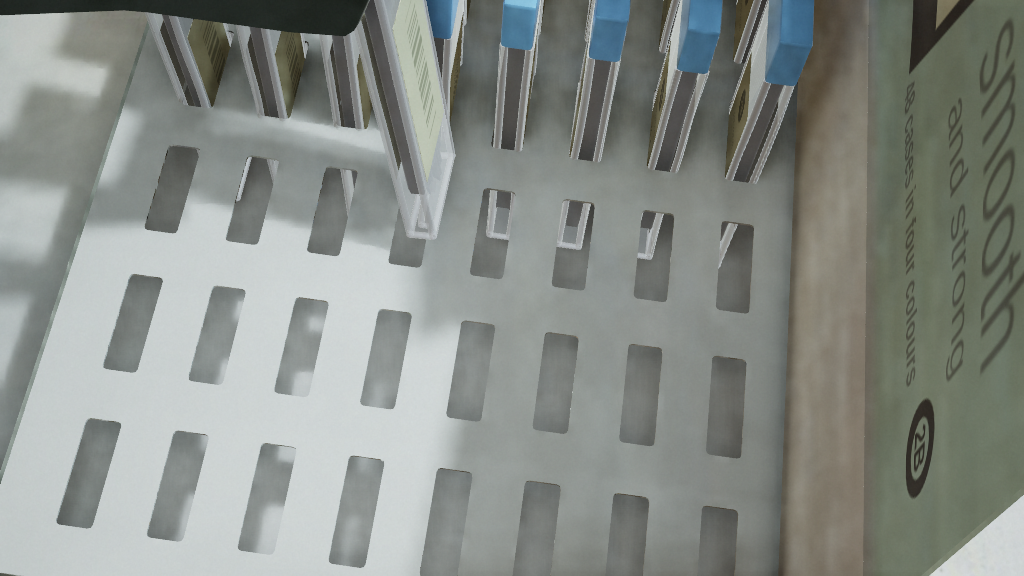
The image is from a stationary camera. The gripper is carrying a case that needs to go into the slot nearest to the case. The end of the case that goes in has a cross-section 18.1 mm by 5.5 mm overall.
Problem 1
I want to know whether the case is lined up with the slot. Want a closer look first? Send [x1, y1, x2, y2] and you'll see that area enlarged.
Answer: [150, 0, 600, 450]
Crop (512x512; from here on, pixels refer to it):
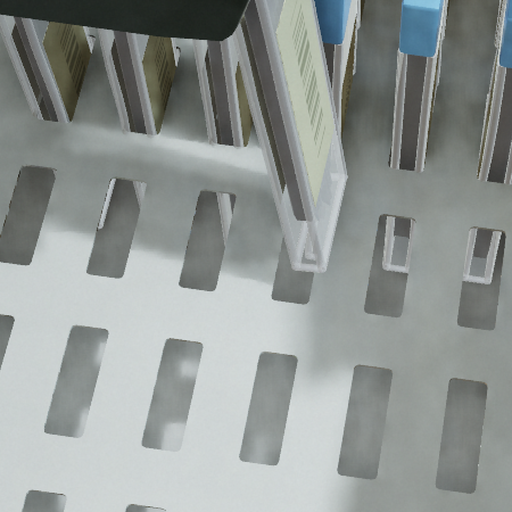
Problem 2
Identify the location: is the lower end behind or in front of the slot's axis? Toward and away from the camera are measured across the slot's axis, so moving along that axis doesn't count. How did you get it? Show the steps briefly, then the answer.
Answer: Lower end at (320, 223), slot at (299, 252)
Gap along the axis ≈ 5.2 mm
Pushed straight in, it lands at (320, 240)
Its miss has a component of 10.9 px away from the viewer
Scale that way ≈ 5.69 px/mm
Offset = 10.9 / 5.69 = 1.9 mm
Answer: behind
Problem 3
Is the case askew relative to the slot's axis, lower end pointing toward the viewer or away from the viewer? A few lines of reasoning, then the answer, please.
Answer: If it were straight, the case would be seen about 31° from end-on
It's seen about 36° from end-on
Its top leans 36 - 31 = 5° away from the viewer, so its lower end points toward the viewer
Answer: toward
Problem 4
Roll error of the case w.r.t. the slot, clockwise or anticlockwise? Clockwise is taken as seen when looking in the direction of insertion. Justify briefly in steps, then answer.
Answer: Across its lower end, its midline runs from (303, 221) to (338, 225)
Matched to the slot, that would run from (303, 222) to (338, 224)
So it's rolled about 2° clockwise
Answer: clockwise
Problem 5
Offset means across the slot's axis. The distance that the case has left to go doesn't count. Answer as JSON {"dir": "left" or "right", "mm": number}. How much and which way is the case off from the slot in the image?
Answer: {"dir": "right", "mm": 3.4}
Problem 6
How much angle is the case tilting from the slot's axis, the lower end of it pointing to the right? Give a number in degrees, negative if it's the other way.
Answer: 7
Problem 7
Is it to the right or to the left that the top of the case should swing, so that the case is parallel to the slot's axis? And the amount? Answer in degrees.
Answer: right, 7°
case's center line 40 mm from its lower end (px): (280, 43)
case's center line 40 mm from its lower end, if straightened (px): (318, 60)
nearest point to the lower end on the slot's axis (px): (298, 235)
